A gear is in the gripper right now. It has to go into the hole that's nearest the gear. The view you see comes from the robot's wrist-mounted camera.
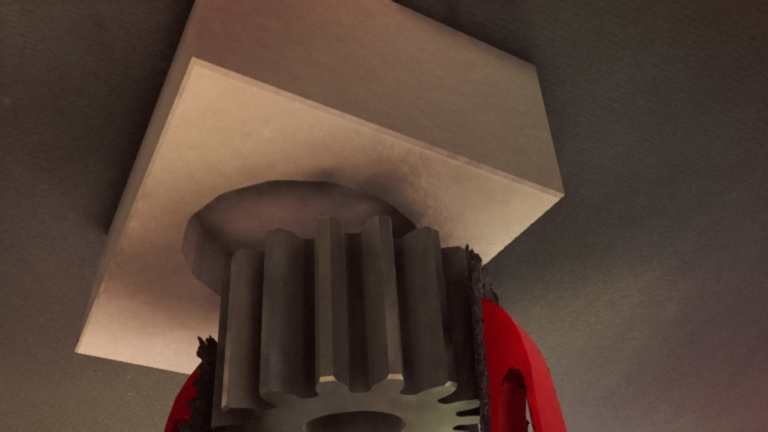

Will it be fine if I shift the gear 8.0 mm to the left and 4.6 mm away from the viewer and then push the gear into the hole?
Not yet. Tilt the gear's tail end 3 degrees to the left and 4 degrees toward the viewer, pivoting on its leading end. Then make that move, and push it straight in.
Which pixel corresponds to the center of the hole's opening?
[304, 258]
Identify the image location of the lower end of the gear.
[349, 281]
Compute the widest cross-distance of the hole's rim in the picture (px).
244 px
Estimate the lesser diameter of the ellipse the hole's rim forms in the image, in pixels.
137 px
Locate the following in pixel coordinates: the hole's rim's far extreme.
[305, 318]
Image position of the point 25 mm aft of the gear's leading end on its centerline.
[354, 426]
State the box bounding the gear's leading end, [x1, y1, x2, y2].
[222, 213, 471, 333]
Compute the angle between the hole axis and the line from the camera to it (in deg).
56 degrees
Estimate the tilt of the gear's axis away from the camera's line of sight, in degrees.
62 degrees
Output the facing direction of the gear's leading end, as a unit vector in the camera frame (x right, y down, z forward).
[-0.06, -0.83, 0.55]
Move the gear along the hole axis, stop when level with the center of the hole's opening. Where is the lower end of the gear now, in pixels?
[349, 245]
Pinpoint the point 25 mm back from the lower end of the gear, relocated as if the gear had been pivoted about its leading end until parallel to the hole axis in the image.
[346, 423]
